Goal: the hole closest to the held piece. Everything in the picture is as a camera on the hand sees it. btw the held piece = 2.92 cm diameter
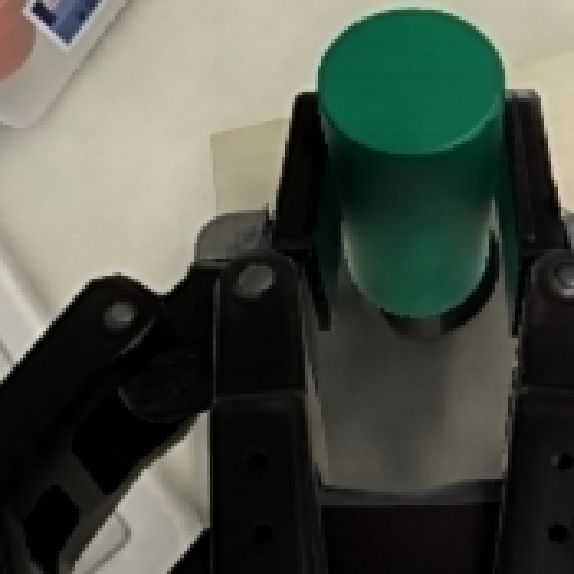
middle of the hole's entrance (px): (423, 262)
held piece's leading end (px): (417, 254)
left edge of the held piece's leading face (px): (347, 250)
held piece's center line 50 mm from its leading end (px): (412, 117)
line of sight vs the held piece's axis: 26 degrees
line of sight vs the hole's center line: 15 degrees
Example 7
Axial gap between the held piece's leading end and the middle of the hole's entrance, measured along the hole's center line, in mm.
Hard to tell from this far: roughly 0 to 16 mm. A closer look would help.
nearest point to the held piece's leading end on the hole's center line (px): (417, 254)
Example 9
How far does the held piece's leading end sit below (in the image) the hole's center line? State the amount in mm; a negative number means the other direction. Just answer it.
0.0
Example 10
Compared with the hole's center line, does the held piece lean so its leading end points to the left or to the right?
left
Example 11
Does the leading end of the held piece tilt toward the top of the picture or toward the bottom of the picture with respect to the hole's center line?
down
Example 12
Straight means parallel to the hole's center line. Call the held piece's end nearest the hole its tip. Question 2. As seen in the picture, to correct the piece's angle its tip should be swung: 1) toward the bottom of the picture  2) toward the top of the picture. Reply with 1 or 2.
2
